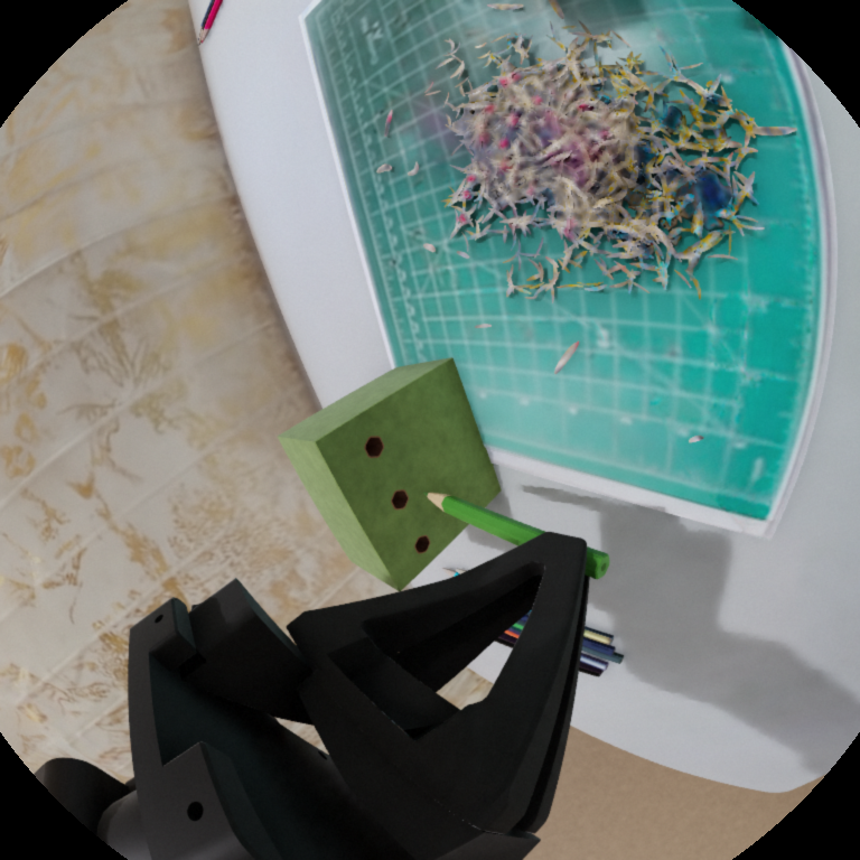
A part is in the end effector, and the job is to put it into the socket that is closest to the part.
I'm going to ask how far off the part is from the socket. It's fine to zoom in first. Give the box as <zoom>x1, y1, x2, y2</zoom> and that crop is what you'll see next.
<zoom>360, 410, 490, 540</zoom>
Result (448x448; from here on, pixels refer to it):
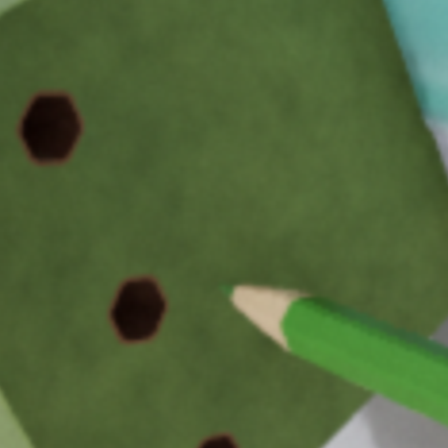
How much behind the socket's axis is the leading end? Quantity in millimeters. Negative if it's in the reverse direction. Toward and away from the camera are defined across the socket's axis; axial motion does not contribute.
6.3
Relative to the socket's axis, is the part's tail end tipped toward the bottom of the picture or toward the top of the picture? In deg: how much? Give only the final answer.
Down, 6°
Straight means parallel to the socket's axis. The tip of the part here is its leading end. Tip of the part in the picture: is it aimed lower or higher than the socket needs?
higher
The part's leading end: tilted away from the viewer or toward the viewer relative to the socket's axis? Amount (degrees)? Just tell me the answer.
Away, 7°
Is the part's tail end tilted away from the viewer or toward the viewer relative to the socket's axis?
Toward
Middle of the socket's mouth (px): (138, 310)
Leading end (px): (220, 286)
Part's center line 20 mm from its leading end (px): (305, 323)
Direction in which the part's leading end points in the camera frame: [-0.54, -0.09, 0.84]
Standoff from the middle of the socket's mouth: 8.1 mm
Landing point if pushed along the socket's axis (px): (183, 277)
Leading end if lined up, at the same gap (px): (174, 320)
